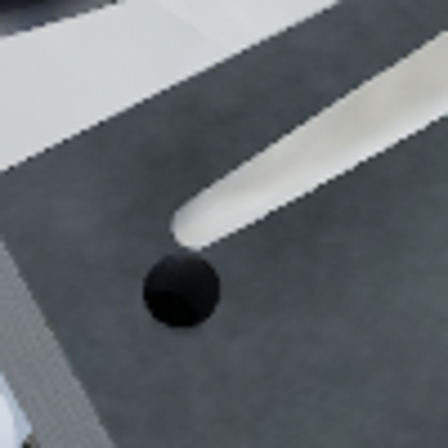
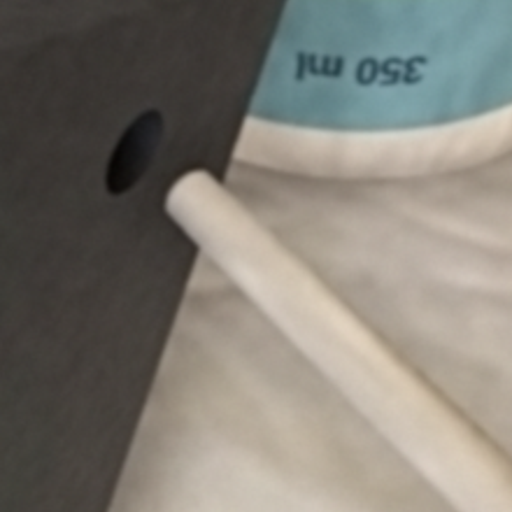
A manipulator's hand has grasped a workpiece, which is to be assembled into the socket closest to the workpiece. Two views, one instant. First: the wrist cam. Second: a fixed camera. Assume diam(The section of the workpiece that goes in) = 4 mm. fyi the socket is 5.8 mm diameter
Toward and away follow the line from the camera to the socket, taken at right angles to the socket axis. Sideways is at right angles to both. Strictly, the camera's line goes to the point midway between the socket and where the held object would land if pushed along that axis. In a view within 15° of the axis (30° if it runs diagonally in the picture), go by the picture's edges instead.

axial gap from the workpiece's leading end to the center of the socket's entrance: 2.0 mm
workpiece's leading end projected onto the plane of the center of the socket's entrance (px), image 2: [155, 172]
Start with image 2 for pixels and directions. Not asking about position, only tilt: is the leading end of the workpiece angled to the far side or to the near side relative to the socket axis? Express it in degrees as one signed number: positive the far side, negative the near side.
1
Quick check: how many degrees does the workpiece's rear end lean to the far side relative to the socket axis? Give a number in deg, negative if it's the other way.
-1
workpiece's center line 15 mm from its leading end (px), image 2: [347, 349]
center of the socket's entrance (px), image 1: [182, 290]
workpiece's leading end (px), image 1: [191, 227]
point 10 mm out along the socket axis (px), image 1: [201, 258]
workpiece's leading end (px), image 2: [180, 186]
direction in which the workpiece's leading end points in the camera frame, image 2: [-0.62, -0.68, 0.40]
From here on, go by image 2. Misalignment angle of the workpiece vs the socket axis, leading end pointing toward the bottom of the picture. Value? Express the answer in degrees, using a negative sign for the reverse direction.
-14
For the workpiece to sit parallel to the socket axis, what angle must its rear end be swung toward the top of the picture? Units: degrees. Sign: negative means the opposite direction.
14
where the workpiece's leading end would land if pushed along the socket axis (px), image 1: [187, 234]
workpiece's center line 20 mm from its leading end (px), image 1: [297, 163]
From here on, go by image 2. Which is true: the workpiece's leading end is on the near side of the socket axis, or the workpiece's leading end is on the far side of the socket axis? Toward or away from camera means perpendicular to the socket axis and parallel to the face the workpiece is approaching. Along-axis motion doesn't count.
far side
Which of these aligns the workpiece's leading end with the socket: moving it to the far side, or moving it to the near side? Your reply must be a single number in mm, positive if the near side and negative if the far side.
4.4
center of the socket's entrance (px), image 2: [134, 152]
